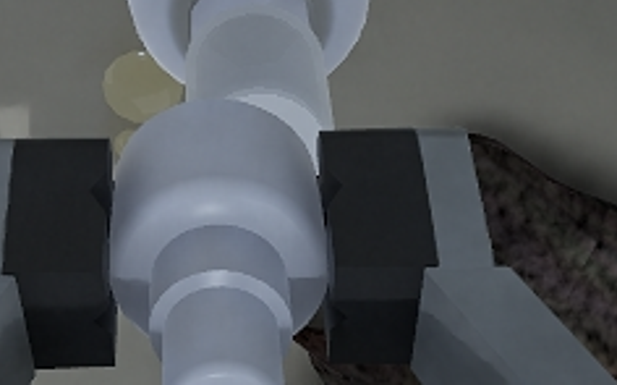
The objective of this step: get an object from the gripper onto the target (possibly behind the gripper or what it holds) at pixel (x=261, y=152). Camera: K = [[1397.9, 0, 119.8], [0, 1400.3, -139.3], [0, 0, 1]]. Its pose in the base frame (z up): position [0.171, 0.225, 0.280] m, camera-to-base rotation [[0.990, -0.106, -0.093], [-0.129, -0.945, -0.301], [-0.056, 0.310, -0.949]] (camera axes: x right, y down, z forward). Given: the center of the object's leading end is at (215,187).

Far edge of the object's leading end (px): (219,271)
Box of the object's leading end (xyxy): [114, 99, 316, 271]
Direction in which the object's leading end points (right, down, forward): [0.04, -0.36, 0.93]
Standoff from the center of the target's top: 12.2 mm
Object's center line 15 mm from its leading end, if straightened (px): (216,269)
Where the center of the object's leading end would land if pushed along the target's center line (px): (214,131)
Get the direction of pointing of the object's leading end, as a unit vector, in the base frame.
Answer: [-0.01, 0.05, -1.00]
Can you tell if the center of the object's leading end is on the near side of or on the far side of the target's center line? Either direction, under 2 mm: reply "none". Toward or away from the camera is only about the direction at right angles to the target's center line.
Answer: Near side
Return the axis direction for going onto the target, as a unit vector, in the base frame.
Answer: [0.00, 0.00, -1.00]
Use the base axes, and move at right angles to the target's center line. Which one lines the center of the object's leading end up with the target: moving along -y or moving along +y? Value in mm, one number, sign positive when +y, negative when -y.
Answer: -3.3
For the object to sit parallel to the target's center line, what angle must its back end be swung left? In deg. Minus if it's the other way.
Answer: 0.6
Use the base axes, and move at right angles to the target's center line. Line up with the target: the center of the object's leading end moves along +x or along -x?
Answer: +x
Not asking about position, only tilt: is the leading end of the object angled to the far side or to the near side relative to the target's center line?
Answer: Near side
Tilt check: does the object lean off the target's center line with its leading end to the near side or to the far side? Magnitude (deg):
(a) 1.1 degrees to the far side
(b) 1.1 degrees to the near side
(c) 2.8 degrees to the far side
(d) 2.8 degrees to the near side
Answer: d
